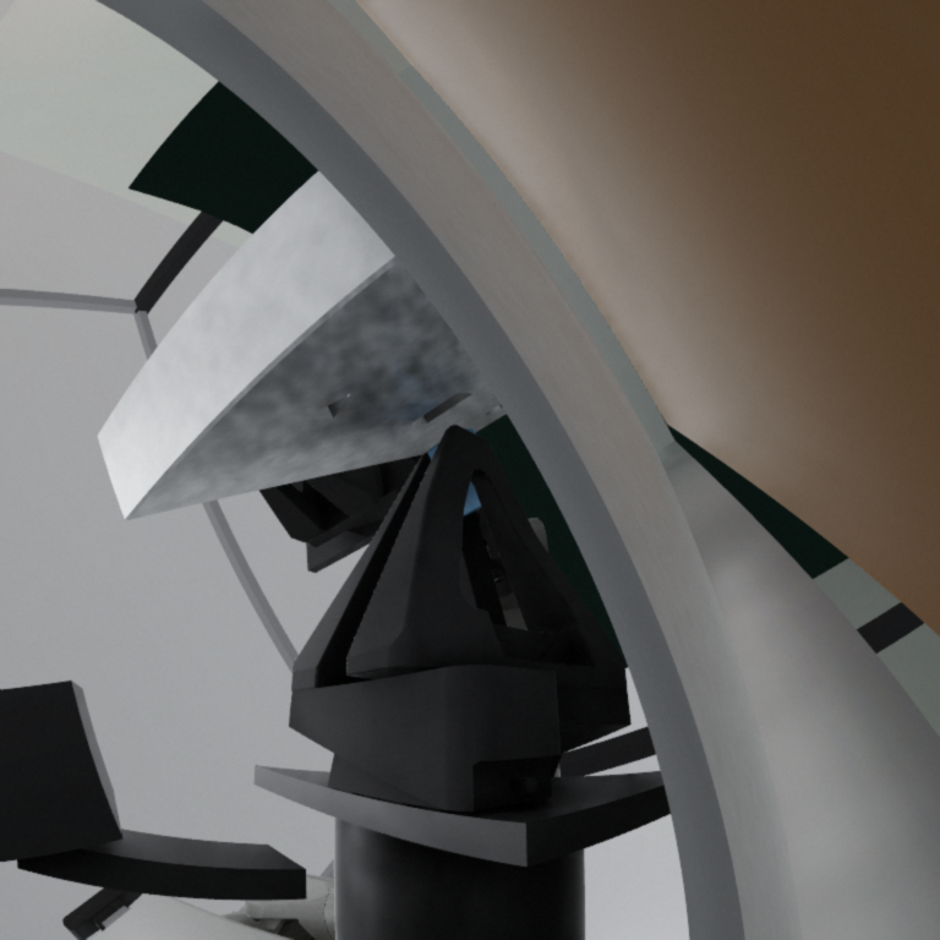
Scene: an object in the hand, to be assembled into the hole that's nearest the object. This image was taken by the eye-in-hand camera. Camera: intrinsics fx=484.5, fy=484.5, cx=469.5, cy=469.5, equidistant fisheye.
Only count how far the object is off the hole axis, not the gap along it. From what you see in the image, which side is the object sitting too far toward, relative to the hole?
The left
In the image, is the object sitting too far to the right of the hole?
No
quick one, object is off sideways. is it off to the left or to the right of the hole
to the left
